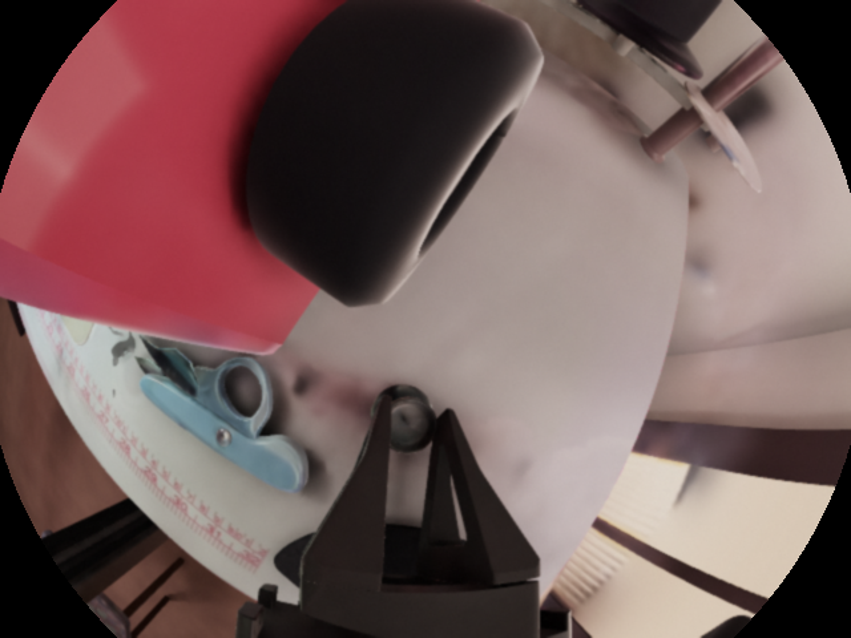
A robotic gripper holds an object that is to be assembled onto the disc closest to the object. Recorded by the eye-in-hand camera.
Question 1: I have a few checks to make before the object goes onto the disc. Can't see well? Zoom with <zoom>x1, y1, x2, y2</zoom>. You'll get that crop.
<zoom>340, 340, 480, 480</zoom>
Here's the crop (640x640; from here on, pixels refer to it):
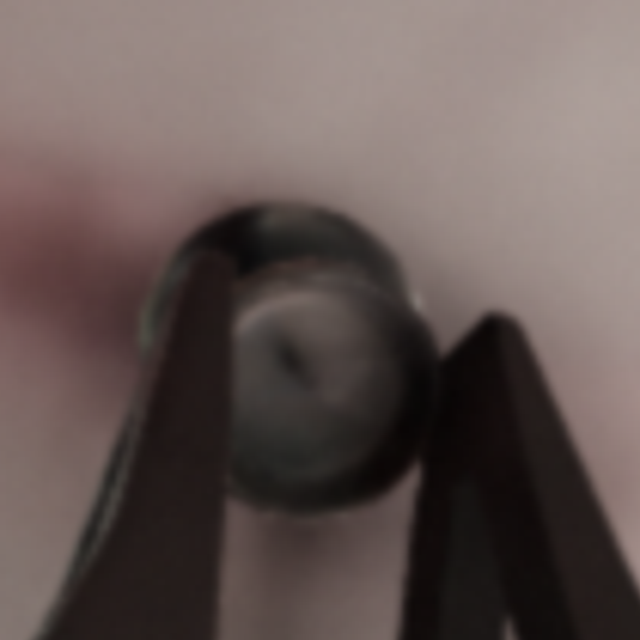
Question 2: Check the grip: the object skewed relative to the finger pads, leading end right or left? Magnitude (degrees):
Hard to tell from this view: somewhere between 40 deg left and 9 deg right. A closer look or another angle would help.
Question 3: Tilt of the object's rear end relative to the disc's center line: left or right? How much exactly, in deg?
Unclear from this view: probably between 0 deg and 32 deg right. A closer look or another angle would help.
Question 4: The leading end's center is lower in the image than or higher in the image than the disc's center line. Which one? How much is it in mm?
Lower, 3.9 mm
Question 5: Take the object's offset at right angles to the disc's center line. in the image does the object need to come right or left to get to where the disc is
left
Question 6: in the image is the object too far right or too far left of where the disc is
too far right
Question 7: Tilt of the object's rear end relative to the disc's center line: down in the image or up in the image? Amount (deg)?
Can't tell exactly from this view: probably between 0 deg and 32 deg down. I'd look again from closer, or from another side.
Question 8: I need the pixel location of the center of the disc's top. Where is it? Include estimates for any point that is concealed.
(284, 345)
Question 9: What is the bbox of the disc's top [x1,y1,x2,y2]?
[142, 205, 424, 482]
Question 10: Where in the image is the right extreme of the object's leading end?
(437, 382)
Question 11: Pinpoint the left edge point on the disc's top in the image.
(140, 345)
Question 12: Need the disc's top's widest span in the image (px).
283 px
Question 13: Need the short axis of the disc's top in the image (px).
273 px
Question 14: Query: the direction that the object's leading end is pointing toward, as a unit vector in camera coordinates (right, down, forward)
[-0.25, 0.09, 0.96]
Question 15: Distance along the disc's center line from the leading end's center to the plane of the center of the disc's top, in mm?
Can't tell exactly when looking along the axis: roughly 0 to 12 mm. A look from the side would help.
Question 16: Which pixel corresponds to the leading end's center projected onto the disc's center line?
(287, 351)
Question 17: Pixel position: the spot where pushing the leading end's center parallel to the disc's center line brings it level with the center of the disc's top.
(305, 382)
